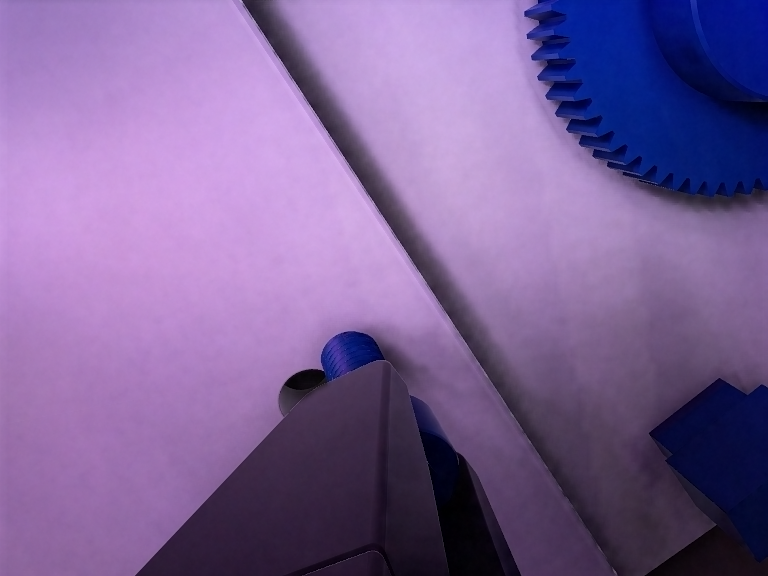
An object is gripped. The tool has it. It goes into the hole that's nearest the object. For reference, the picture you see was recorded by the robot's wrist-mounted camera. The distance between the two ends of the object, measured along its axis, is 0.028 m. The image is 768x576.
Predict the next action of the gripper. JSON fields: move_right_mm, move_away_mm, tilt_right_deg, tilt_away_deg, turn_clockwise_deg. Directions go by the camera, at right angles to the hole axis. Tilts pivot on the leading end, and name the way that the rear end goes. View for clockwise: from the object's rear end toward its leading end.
{"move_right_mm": -7.1, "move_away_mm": 5.3, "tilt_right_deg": -1, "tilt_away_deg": -7, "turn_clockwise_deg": 0}
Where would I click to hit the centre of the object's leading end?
(349, 355)
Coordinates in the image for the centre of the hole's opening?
(311, 399)
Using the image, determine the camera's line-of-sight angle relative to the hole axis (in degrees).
25
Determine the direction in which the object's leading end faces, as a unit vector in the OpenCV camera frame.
[-0.25, -0.38, 0.89]
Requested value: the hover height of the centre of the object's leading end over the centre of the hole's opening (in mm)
2
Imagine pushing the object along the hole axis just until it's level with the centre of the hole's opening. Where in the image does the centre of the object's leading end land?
(347, 349)
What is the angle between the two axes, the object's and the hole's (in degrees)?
8
